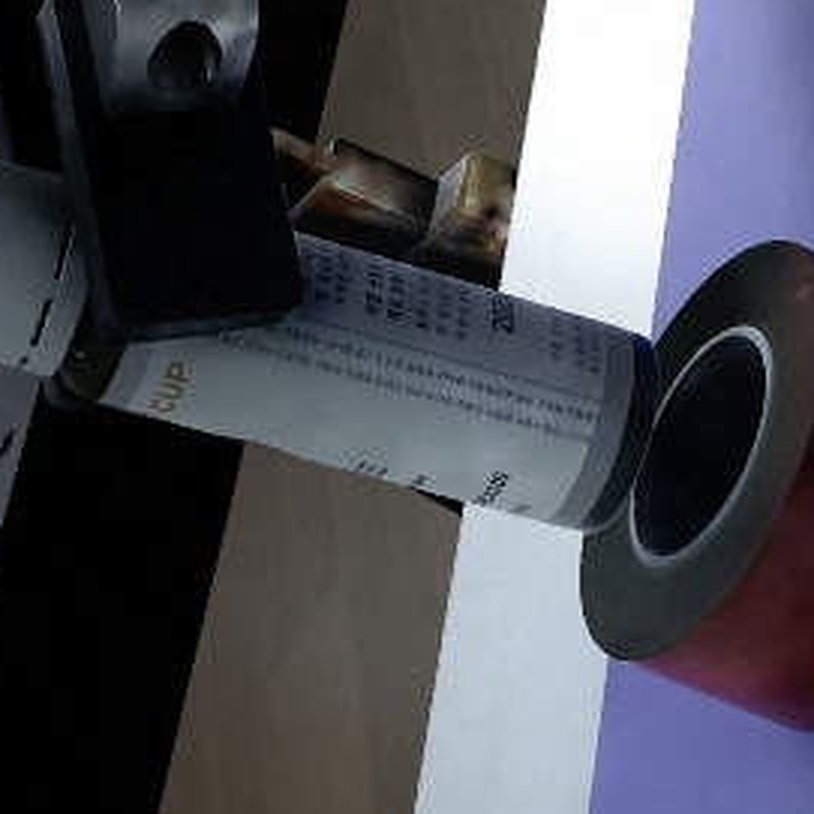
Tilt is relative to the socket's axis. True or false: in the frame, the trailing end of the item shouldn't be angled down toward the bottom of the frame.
True
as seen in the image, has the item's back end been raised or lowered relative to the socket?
it's been lowered.
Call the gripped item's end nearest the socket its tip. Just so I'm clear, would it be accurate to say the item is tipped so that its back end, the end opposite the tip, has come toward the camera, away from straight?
No
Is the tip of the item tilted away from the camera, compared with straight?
No
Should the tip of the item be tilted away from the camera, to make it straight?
Yes
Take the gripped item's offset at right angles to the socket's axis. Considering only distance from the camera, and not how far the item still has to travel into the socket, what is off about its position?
It is too far from the camera
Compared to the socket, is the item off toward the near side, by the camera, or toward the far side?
Toward the far side, 4.0 mm.
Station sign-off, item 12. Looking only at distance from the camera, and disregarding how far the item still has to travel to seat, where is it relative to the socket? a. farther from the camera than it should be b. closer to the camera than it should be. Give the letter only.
a
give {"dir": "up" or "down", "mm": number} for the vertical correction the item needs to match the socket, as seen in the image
{"dir": "up", "mm": 2.4}
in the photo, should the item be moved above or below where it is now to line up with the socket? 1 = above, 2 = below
1
